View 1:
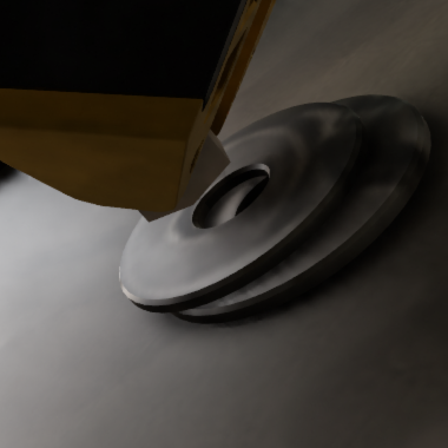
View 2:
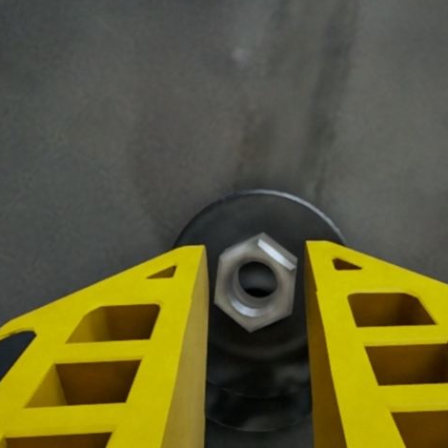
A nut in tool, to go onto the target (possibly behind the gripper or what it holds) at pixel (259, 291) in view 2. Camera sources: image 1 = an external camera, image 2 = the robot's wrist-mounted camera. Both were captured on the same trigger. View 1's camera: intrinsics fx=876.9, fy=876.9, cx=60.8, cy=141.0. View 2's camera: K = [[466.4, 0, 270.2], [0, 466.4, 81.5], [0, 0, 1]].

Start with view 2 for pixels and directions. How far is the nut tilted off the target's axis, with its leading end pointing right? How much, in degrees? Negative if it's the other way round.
+2
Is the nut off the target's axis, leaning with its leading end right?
Yes
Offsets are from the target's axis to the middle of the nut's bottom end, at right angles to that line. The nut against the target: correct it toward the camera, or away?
away
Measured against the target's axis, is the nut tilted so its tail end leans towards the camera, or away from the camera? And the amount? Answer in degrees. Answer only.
1 deg away
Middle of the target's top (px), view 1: (230, 195)
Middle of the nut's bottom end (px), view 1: (185, 181)
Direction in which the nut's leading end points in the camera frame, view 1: [0.64, 0.72, 0.26]
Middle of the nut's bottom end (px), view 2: (259, 275)
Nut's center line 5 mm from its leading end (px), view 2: (255, 282)
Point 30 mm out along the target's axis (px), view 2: (241, 351)
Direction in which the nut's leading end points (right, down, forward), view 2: [0.10, 0.13, 0.99]
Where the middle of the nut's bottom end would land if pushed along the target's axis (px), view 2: (261, 268)
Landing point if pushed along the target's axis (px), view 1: (205, 205)
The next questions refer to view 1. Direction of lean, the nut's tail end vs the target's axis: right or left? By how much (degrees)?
1 deg left
